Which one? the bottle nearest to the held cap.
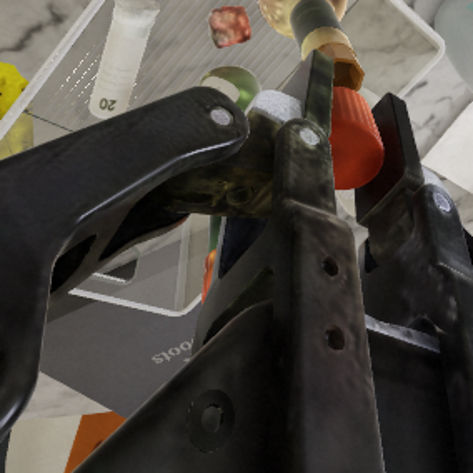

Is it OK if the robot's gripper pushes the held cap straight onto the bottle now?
No. Swing the held cap's tail end 7.3 degrees to the right and 5.7 degrees away from the viewer, pivoting on its leading end. Move the held cap 6.2 mm to the right and 4.2 mm away from the viewer. Then slide it straight on.
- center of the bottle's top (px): [340, 79]
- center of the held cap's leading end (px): [335, 118]
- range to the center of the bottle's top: 15.4 cm
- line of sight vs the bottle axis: 34.6 degrees
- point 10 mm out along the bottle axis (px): [346, 94]
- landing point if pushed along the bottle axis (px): [320, 77]
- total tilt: 9.3 degrees
